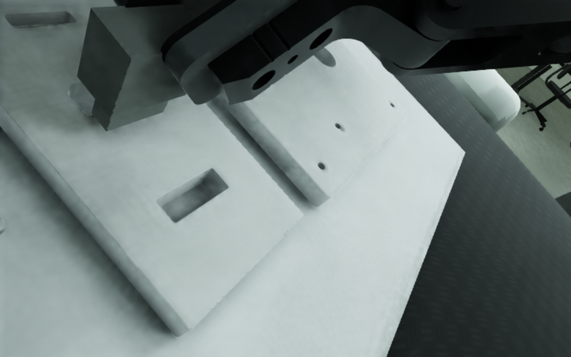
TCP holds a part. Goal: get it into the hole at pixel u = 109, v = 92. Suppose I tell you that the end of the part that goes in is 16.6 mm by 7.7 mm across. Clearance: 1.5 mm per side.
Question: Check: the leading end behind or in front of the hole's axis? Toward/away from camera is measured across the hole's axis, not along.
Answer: In front
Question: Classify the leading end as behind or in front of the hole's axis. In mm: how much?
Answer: In front, 10.9 mm
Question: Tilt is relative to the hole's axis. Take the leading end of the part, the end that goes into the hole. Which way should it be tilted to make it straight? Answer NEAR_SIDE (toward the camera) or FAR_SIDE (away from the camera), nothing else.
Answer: NEAR_SIDE
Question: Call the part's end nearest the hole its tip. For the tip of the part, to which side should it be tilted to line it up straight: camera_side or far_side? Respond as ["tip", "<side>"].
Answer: ["tip", "camera_side"]
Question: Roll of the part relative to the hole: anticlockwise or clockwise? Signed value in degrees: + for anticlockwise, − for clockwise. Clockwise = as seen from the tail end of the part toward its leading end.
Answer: 0
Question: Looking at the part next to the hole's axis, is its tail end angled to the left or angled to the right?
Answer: Right
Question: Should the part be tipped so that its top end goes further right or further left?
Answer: left
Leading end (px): [127, 109]
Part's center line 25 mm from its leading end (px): [156, 34]
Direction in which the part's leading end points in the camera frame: [-0.56, 0.47, 0.68]
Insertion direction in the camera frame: [-0.53, 0.52, 0.67]
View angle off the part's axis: 41°
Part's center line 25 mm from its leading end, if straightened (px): [153, 28]
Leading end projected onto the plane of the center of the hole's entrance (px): [121, 126]
